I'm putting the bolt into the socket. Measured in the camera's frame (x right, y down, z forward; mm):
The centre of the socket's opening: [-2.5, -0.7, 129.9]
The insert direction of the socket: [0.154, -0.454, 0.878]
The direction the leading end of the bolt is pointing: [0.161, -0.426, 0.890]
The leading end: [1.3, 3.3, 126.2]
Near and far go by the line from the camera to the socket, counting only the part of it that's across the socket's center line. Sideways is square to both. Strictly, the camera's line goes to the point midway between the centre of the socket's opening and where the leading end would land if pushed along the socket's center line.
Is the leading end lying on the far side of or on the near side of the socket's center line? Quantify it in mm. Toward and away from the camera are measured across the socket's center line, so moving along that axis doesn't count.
Far side, 0.5 mm
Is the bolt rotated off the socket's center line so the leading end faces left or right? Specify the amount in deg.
Right, 1°
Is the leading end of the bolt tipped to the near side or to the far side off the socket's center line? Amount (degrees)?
Far side, 2°
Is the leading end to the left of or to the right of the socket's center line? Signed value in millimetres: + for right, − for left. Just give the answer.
4.8
